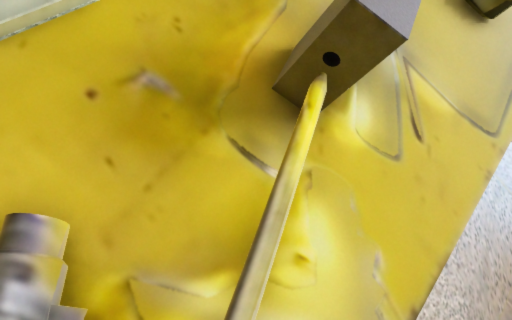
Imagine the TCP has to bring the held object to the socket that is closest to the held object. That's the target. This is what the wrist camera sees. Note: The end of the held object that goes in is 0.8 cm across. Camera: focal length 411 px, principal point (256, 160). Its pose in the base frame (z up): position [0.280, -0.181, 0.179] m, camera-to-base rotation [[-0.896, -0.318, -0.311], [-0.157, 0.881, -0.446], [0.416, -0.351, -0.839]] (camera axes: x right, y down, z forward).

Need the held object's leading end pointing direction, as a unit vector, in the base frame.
[-0.25, -0.95, -0.19]
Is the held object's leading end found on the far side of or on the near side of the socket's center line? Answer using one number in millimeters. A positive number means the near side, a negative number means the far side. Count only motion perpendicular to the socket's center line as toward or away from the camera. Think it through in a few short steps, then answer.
Leading end at (322, 75), socket at (331, 59)
Gap along the axis ≈ 13.0 mm
Pushed straight in, it lands at (330, 58)
Its miss has a component of 0.8 px to the near side
Scale that way ≈ 1.58 px/mm
Offset = 0.8 / 1.58 = 0.5 mm
So: 0.5
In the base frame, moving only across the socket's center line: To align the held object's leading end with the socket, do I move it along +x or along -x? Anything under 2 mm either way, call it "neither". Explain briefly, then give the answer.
Move right ≈ 0.5 mm, along [-0.93, 0.26, 0.27]
Move to the far side ≈ 0.5 mm, along [-0.26, 0.07, -0.96]
x: 0.5 × -0.93 + 0.5 × -0.26 = -0.6 mm
So: neither
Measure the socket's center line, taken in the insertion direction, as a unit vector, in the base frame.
[-0.27, -0.96, 0.00]
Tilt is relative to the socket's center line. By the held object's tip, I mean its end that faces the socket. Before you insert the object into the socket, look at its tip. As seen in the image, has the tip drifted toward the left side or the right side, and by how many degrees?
The left side, 4 degrees
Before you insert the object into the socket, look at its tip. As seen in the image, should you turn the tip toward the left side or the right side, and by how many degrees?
The right side, 4 degrees
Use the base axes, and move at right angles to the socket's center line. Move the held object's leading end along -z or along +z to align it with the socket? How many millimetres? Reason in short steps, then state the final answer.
Move right ≈ 0.5 mm, along [-0.93, 0.26, 0.27]
Move to the far side ≈ 0.5 mm, along [-0.26, 0.07, -0.96]
z: 0.5 × 0.27 + 0.5 × -0.96 = -0.3 mm
So: 0.3 mm -z
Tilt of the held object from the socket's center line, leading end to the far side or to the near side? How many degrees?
11° to the far side
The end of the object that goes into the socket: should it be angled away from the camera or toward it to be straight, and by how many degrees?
Toward the camera, 11°
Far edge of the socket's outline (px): (328, 65)
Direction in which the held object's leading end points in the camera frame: [0.30, -0.69, 0.66]
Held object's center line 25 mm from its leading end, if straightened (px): (304, 112)
